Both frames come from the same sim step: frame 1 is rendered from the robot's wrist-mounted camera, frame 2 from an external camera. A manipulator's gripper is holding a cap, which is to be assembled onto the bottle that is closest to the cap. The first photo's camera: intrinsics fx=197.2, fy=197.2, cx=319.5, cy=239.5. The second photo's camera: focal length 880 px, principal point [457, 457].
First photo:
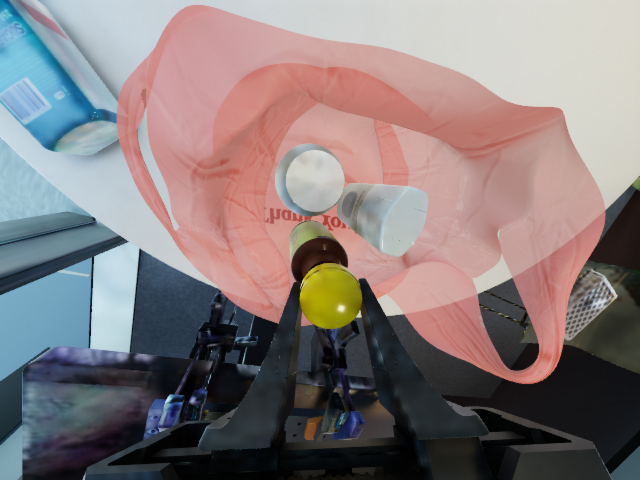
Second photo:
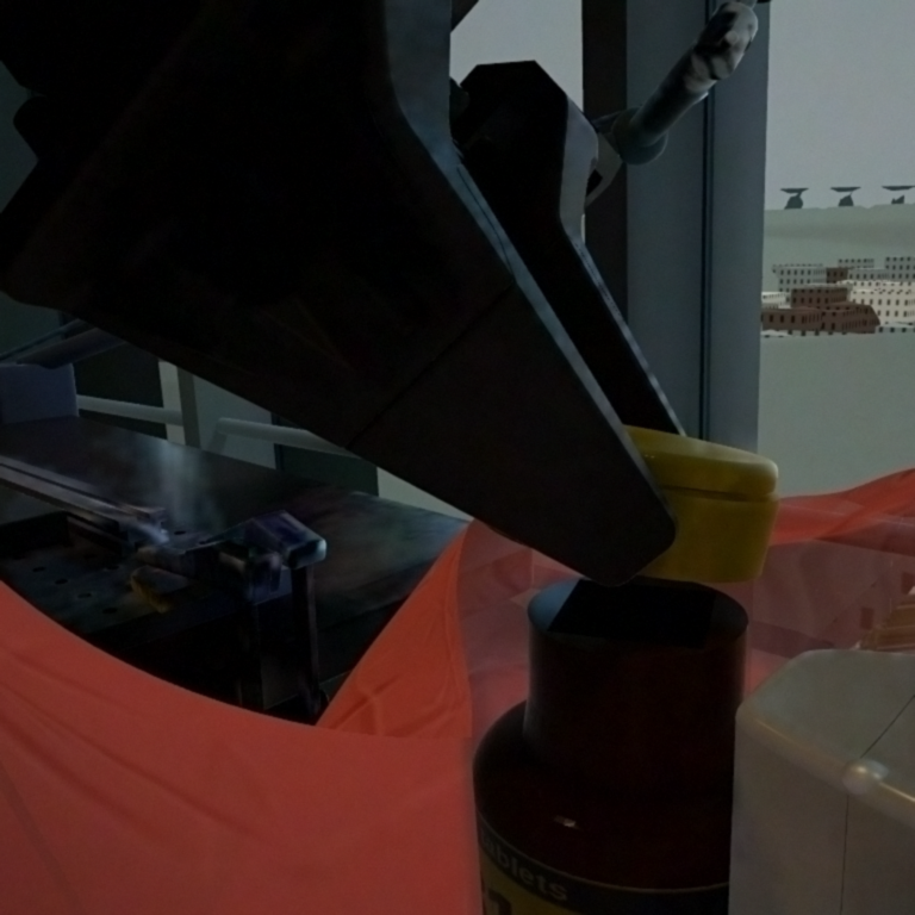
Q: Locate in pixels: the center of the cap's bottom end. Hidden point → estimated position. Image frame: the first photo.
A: [329, 290]
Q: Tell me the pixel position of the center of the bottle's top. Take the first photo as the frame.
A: [326, 280]
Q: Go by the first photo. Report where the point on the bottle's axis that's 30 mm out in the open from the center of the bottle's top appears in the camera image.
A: [335, 305]
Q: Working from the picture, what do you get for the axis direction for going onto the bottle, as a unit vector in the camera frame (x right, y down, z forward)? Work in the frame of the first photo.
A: [-0.16, -0.29, 0.94]
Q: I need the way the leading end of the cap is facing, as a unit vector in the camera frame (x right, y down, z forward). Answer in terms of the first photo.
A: [-0.01, -0.16, 0.99]
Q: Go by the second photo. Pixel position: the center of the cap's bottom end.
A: [618, 539]
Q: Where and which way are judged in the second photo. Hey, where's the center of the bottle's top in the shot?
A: [635, 610]
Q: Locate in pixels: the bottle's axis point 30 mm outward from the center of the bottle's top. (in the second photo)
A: [637, 404]
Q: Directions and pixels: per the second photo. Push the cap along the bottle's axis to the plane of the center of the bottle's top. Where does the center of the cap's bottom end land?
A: [617, 609]
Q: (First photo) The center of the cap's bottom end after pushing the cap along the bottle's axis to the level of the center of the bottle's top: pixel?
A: [326, 283]
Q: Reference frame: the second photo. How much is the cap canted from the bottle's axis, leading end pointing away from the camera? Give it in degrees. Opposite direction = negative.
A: -7
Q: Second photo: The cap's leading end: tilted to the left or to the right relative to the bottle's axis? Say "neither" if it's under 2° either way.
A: Left
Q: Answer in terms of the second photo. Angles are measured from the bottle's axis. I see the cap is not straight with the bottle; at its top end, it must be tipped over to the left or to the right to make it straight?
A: It must be tipped to the left.
